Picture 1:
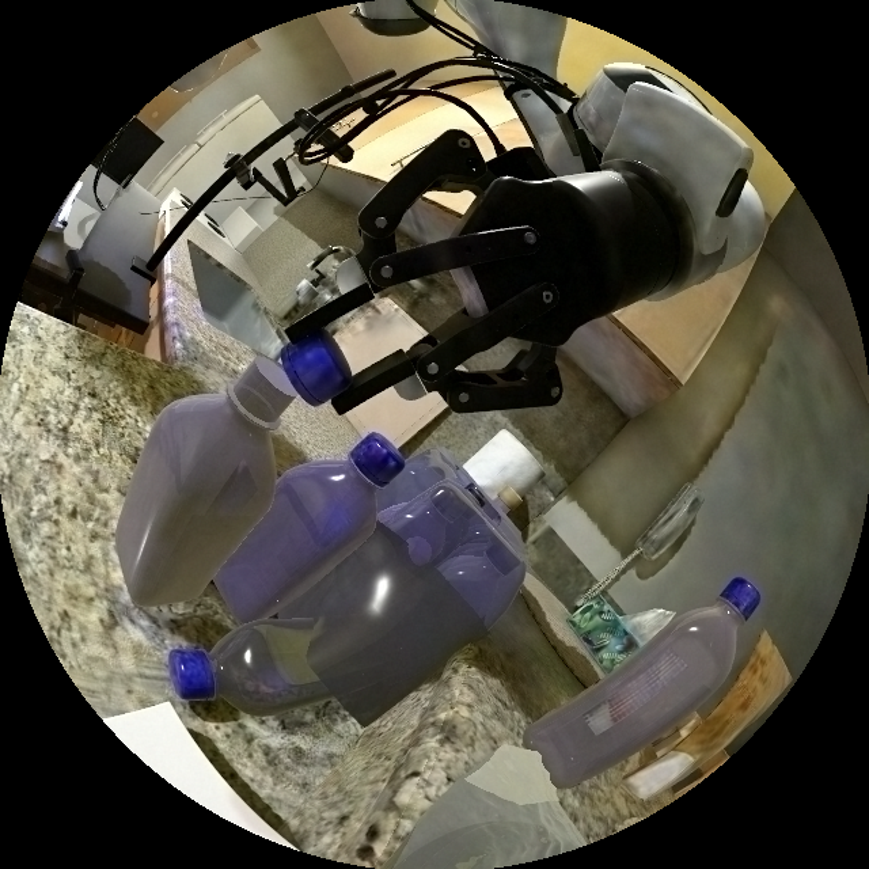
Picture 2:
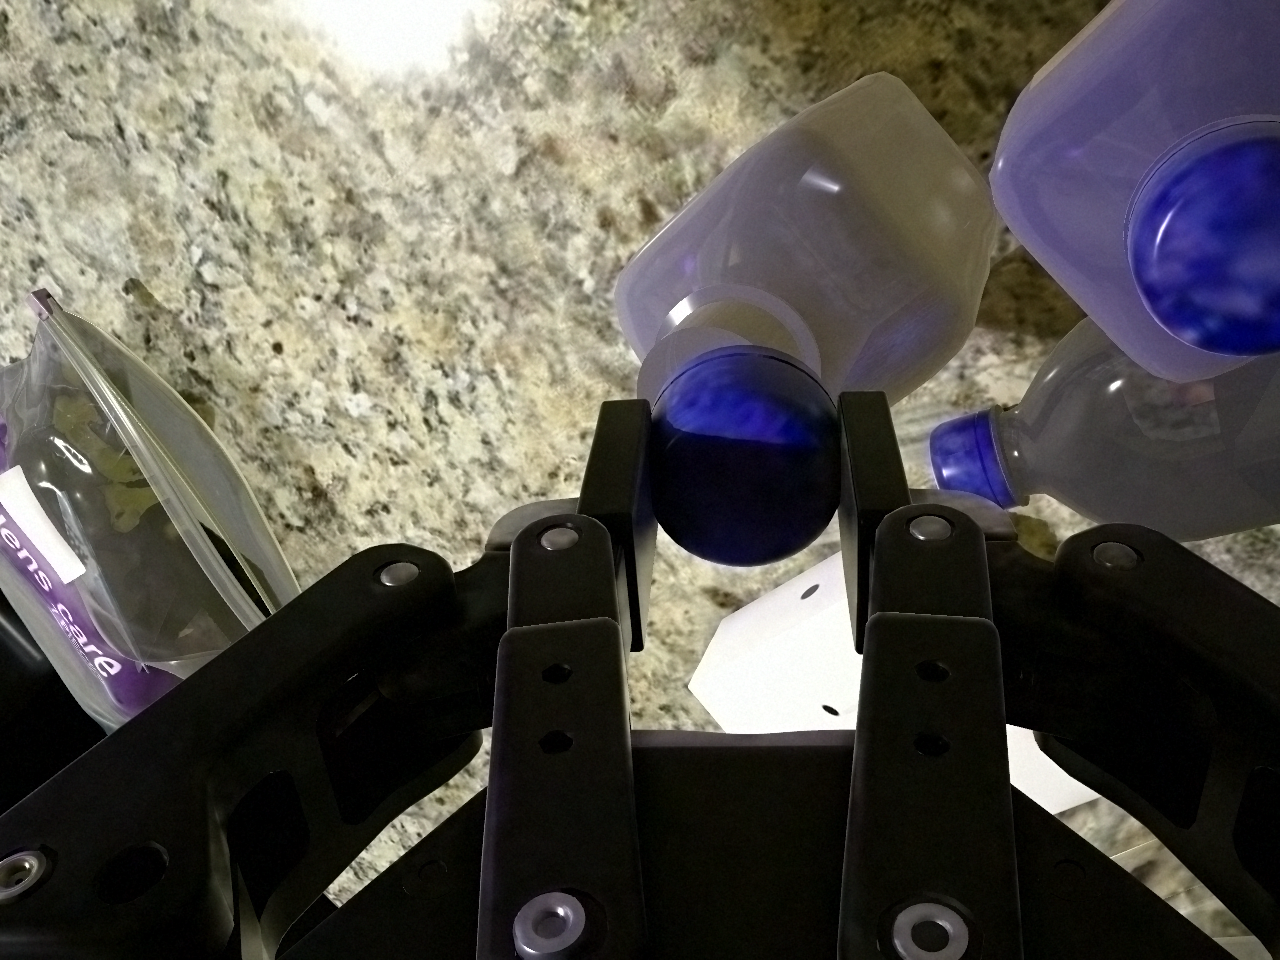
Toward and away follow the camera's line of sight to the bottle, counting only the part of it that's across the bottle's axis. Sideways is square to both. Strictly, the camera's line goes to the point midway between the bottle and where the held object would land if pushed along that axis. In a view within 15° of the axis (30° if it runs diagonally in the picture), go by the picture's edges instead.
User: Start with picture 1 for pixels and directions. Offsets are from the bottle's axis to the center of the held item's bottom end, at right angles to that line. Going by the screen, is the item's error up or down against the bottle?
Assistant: The error is down on the screen.
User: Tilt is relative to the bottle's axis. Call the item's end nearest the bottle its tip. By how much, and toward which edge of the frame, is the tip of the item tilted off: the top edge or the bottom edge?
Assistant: 14° toward the top edge
